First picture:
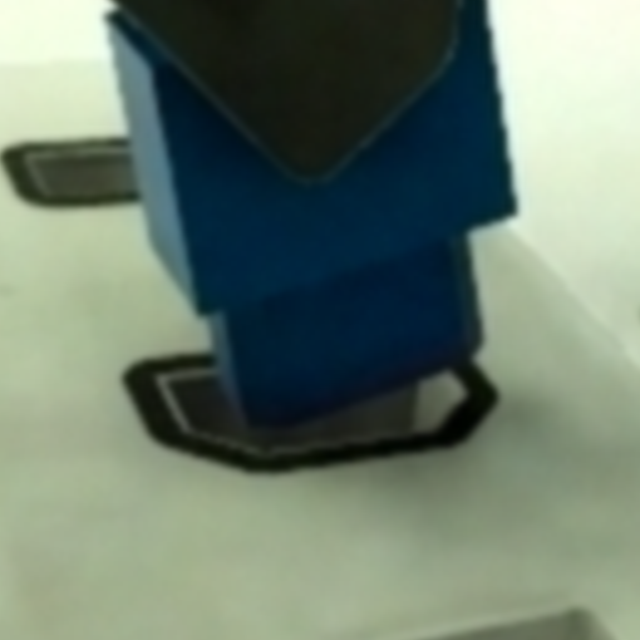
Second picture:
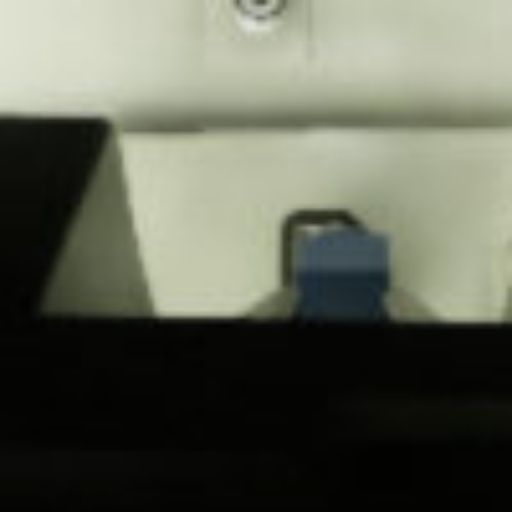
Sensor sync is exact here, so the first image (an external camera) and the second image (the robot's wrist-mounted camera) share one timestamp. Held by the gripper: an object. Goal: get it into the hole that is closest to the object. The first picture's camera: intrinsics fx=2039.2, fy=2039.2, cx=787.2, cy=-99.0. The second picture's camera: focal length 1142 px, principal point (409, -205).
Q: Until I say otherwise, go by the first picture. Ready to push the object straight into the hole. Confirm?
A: Not yet. Tilt the object's rear end 15° right, pivoting on its leading end. Shift the object 0.2 cm left and 0.1 cm to the far side. Then push it straight in.
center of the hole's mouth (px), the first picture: (322, 398)
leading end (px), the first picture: (359, 371)
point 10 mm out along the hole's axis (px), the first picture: (340, 264)
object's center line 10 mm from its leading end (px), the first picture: (335, 235)
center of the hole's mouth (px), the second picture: (330, 293)
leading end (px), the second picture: (344, 283)
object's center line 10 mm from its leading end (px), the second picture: (343, 307)
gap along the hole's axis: 0.3 cm
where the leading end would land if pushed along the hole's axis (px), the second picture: (343, 282)
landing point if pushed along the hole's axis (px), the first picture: (353, 410)
